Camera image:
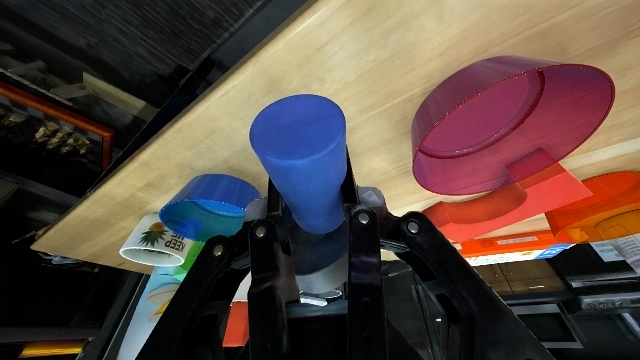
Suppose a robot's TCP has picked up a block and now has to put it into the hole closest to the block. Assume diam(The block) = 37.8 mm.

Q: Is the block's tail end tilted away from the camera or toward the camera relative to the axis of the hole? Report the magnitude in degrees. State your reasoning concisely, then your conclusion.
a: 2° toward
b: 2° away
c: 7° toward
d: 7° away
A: Leading end at (320, 207)
50 mm back along its center line: (307, 164)
If it were straight, that would be at (304, 156)
The difference has a component of 8.7 px toward the camera
At about 1.39 px/mm, that's 8.7 / 1.39 = 6.3 mm
Its tail end leans asin(6.3 / 50) = 7° that way, so its leading end points away from the camera
Answer: c
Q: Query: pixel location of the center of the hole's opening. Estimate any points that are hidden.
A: (304, 218)
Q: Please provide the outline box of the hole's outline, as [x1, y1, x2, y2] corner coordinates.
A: [278, 196, 331, 245]
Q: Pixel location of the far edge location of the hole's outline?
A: (297, 198)
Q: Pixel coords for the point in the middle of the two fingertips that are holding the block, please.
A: (310, 156)
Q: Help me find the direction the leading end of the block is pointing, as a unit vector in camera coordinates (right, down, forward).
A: [0.12, 0.54, 0.84]
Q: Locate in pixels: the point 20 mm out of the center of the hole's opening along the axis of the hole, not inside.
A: (298, 203)
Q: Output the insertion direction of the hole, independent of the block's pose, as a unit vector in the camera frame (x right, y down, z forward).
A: [0.16, 0.63, 0.76]
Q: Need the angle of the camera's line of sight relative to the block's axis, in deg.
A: 26°
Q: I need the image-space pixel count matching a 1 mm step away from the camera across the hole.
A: 1.2
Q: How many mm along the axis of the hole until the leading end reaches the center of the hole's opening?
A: 7.8 mm
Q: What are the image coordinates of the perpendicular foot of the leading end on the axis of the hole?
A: (302, 213)
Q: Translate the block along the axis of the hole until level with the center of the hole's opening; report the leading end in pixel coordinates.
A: (321, 213)
